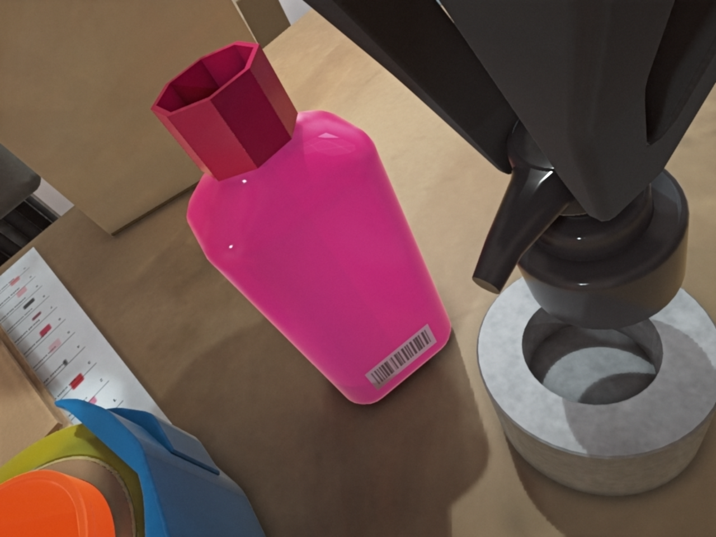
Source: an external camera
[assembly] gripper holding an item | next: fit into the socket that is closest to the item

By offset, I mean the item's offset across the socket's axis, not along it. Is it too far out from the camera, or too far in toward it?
Too far out from the camera, 7 mm.
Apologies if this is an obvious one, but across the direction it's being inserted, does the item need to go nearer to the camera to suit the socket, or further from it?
nearer
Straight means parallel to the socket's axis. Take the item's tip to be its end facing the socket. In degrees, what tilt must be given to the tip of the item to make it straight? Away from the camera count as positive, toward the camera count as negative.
-9°
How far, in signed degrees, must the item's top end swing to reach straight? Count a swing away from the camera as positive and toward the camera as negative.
+9°
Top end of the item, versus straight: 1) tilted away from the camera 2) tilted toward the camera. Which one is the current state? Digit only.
2
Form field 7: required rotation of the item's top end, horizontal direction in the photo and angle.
Right, 5°
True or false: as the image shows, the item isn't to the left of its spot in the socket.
True
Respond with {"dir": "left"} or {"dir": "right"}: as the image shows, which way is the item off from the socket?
{"dir": "right"}
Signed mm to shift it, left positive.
3 mm
